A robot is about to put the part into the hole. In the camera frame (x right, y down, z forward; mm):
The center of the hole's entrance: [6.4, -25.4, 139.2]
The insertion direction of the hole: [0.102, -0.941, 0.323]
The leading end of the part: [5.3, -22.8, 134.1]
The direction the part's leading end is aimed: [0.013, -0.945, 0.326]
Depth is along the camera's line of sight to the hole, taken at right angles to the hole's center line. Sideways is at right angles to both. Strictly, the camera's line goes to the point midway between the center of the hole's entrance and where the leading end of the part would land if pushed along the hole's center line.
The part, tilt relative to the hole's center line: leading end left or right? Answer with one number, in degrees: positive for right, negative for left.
-5
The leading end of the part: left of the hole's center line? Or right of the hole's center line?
left
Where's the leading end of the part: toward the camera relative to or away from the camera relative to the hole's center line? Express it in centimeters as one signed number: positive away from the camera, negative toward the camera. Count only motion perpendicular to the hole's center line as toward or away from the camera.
-0.39
